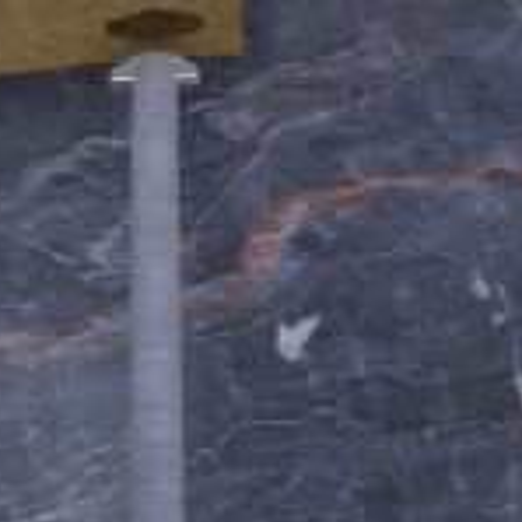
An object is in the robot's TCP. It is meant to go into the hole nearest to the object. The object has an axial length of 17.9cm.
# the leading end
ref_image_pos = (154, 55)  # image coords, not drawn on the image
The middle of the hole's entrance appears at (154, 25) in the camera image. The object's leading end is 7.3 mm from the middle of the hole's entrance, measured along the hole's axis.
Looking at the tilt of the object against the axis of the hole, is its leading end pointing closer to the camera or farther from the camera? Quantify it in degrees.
0°
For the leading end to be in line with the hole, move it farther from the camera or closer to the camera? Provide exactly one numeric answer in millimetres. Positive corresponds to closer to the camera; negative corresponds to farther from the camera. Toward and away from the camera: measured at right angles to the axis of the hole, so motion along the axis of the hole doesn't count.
0.4
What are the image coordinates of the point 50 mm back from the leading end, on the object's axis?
(155, 296)
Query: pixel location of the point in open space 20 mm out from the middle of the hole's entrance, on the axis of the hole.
(156, 108)
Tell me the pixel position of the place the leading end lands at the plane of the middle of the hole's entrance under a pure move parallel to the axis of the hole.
(154, 26)
